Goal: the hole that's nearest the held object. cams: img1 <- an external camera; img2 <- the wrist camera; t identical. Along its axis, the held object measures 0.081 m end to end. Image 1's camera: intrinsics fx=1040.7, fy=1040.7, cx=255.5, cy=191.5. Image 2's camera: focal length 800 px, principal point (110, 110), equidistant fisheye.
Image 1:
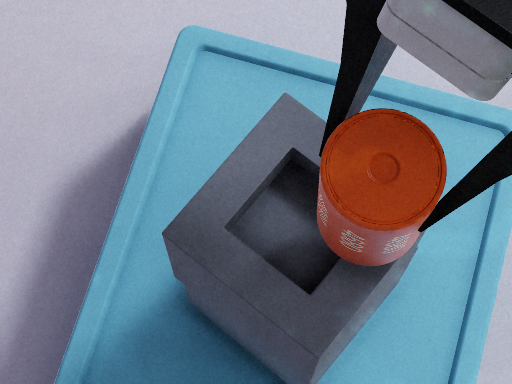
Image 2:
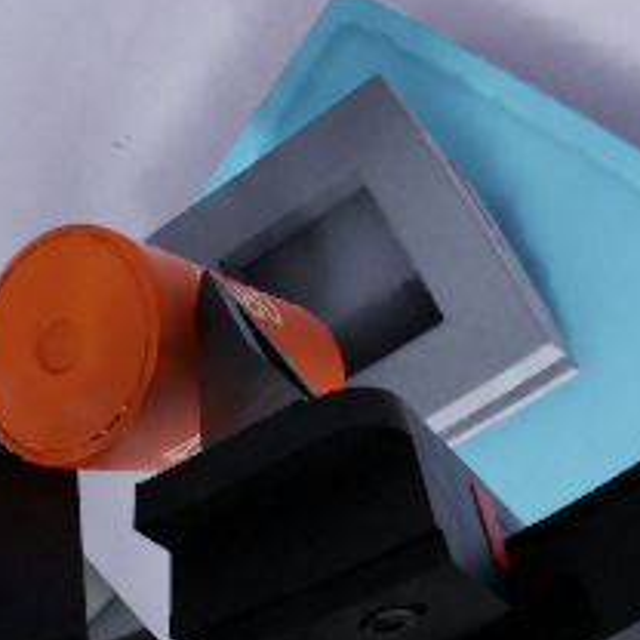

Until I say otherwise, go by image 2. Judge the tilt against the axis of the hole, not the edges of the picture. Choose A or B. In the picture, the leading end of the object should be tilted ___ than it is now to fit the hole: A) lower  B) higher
B
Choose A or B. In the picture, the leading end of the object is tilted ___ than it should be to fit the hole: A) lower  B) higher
A
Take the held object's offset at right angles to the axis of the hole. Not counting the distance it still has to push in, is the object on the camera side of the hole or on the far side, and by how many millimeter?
On the far side, 7.1 mm.
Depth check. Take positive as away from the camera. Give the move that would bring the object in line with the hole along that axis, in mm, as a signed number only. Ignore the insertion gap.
-7.1
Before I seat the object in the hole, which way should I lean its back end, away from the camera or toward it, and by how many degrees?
Toward the camera, by 4 degrees.
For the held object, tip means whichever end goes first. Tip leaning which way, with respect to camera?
Toward the camera.
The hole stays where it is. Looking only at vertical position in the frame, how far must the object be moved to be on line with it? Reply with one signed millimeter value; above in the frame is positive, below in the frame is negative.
+28.7 mm
